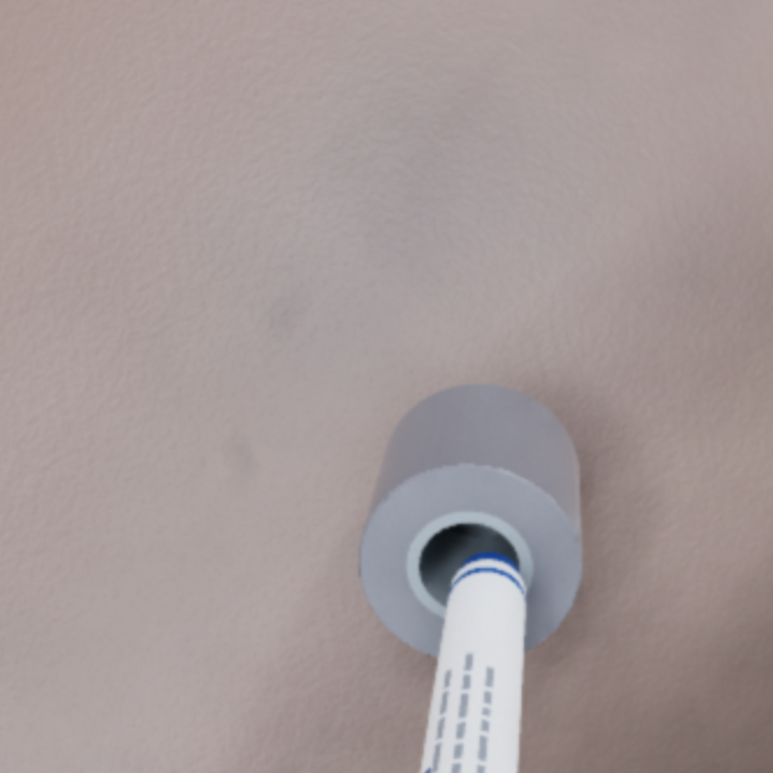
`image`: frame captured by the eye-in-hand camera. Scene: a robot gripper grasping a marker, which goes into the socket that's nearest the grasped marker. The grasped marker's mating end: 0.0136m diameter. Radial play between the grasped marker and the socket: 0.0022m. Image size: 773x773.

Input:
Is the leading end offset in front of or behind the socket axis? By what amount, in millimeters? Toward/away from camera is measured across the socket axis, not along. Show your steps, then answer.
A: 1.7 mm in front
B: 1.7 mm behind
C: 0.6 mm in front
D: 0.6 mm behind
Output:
Leading end at [489, 579], socket at [469, 568]
Gap along the axis ≈ 0.2 mm
Pushed straight in, it lands at [489, 579]
Its miss has a component of 8.4 px away from the viewer
Scale that way ≈ 4.95 px/mm
Offset = 8.4 / 4.95 = 1.7 mm
Answer: B
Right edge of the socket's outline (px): [520, 573]
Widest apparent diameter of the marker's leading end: 64 px
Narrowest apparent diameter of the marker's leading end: 56 px
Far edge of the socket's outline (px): [465, 612]
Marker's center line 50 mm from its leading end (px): [473, 732]
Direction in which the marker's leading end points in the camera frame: [0.03, -0.45, 0.89]
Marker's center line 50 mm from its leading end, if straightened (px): [475, 734]
